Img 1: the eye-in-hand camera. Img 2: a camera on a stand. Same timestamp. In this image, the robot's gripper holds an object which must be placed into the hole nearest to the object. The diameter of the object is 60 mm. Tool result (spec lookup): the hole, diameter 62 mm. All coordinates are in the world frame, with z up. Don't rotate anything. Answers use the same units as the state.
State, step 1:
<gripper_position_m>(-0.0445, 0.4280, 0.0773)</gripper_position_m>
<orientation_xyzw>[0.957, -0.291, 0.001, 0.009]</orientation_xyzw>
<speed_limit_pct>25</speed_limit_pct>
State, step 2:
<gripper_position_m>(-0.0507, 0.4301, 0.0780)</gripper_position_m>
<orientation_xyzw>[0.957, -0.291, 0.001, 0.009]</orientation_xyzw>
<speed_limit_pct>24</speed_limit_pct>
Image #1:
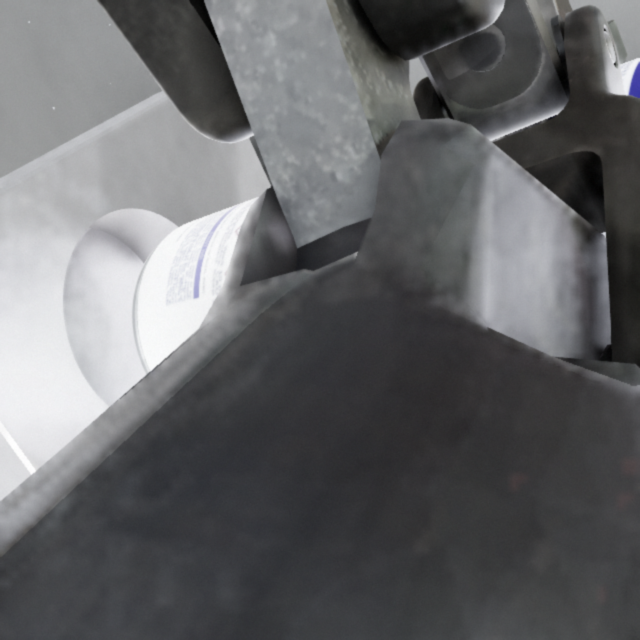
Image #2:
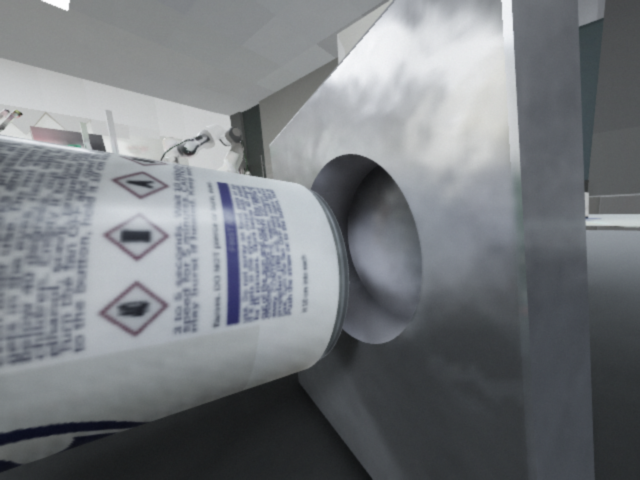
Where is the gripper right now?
(-0.0507, 0.4301, 0.0780)

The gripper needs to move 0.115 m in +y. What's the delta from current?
(0.0000, 0.1150, 0.0000)

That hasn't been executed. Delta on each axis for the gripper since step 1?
(-0.0062, 0.0021, 0.0007)
